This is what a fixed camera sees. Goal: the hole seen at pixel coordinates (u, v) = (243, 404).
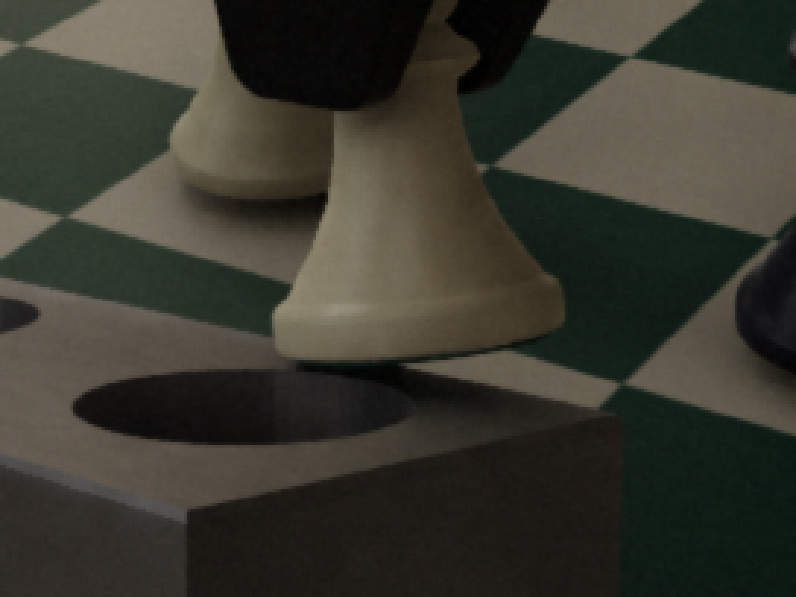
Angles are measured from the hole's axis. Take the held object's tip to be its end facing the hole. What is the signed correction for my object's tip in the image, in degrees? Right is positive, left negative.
-6°
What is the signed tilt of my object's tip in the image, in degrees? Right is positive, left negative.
6°
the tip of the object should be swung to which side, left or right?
left
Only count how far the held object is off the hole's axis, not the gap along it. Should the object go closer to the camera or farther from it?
Closer
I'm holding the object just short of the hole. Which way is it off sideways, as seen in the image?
Right.
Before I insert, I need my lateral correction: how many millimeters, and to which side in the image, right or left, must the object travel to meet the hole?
12 mm, left
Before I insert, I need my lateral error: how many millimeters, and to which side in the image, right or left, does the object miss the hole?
12 mm, right
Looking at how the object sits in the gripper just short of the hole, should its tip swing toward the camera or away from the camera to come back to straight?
Its tip should swing 4° away from the camera.
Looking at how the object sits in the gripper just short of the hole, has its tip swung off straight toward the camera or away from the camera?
Its tip has swung 4° toward the camera.
